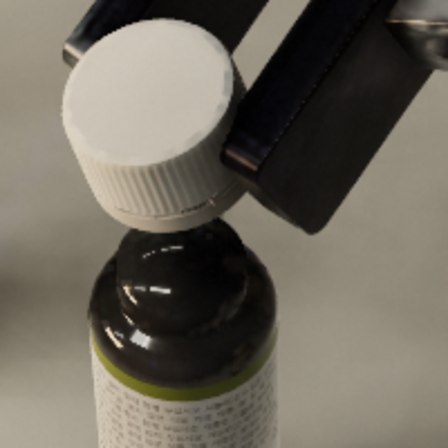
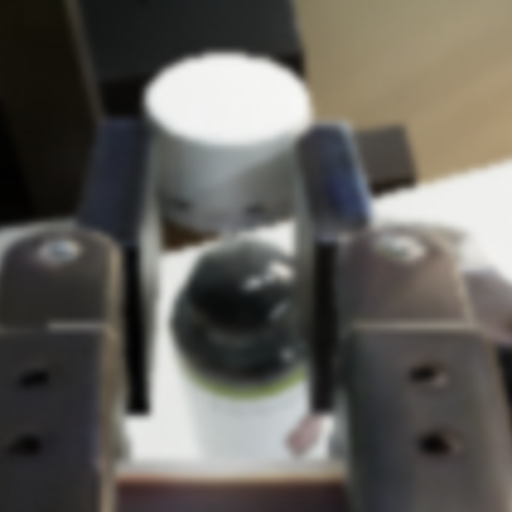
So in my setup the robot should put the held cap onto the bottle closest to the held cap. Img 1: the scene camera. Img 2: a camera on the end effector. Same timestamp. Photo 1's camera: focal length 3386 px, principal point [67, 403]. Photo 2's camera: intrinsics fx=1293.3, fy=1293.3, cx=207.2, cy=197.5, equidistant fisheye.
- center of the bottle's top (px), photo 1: [181, 260]
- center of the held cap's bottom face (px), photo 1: [176, 156]
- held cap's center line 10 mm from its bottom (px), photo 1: [155, 109]
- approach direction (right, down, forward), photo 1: [0.05, 0.56, 0.82]
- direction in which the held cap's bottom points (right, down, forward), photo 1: [0.27, 0.49, 0.83]
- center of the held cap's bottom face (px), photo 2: [225, 183]
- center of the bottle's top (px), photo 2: [242, 280]
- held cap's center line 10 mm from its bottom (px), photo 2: [226, 121]
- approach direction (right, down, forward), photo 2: [0.11, 0.65, 0.75]
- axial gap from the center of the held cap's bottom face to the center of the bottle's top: 20.9 mm
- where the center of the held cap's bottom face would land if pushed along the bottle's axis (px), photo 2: [239, 279]
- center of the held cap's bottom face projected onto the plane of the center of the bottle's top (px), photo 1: [181, 262]
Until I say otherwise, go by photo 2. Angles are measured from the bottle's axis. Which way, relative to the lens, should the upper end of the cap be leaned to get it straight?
Toward the lens
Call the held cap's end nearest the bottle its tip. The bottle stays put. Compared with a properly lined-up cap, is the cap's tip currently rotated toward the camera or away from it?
The tip is rotated 11° toward the camera.
